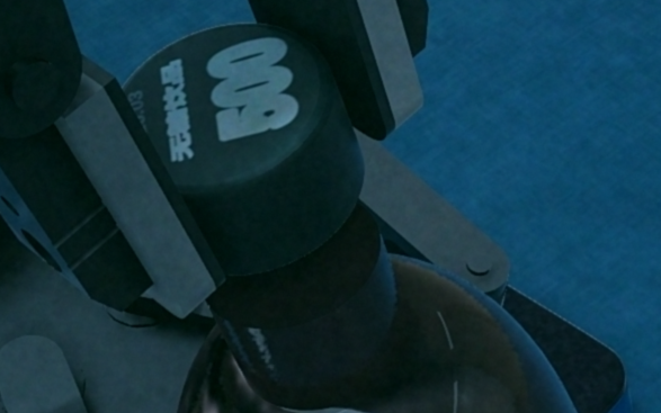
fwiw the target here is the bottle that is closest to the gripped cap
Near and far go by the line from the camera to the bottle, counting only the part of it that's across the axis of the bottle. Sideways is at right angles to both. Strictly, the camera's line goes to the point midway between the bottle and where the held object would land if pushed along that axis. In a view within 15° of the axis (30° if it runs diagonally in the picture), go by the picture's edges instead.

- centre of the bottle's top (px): (289, 257)
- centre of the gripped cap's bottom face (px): (257, 187)
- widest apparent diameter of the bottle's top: 188 px
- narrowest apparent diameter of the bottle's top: 129 px
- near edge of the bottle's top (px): (316, 319)
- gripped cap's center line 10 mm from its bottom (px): (231, 134)
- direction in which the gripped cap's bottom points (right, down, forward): [0.17, 0.56, 0.81]
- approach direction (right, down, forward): [0.16, 0.63, 0.76]
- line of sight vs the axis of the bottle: 47 degrees
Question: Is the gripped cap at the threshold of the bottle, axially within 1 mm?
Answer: no
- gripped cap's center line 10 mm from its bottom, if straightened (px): (233, 129)
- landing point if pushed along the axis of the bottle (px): (276, 232)
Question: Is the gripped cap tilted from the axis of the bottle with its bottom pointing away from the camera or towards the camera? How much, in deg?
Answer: 4 degrees away
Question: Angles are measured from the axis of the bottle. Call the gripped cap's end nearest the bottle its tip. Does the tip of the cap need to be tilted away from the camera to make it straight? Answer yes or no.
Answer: no
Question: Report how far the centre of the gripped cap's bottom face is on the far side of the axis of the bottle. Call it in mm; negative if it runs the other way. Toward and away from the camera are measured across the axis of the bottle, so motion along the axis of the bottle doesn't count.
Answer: +5
